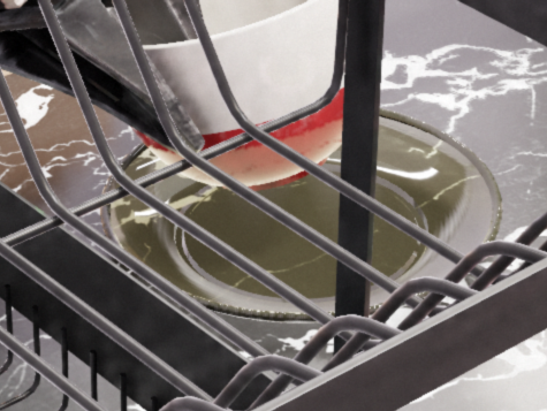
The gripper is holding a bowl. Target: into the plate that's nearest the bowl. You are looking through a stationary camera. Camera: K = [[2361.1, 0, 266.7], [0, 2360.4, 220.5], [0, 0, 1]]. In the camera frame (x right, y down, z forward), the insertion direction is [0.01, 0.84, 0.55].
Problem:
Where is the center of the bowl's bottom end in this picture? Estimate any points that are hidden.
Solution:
(274, 165)
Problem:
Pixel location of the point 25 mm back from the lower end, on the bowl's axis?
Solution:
(257, 106)
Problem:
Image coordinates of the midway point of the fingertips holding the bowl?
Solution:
(197, 136)
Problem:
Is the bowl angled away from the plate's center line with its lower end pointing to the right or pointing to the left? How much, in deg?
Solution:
15° right
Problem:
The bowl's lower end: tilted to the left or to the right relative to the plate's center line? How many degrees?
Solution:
15° right
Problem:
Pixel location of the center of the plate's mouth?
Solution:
(301, 199)
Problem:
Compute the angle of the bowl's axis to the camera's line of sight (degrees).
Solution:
69
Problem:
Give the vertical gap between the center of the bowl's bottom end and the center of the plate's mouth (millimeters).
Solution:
15.6
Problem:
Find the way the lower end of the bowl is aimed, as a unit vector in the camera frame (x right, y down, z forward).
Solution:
[0.26, 0.89, 0.38]
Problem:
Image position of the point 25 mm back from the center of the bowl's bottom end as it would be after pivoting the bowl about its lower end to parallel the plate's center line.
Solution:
(273, 109)
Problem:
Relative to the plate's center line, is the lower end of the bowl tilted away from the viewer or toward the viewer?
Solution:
Toward
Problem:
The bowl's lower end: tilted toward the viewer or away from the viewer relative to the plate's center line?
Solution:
Toward
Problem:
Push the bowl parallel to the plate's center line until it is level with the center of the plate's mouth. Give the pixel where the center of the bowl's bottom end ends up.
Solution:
(274, 199)
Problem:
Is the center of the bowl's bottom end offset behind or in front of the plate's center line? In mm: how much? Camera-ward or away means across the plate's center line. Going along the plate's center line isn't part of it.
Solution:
0.3 mm in front
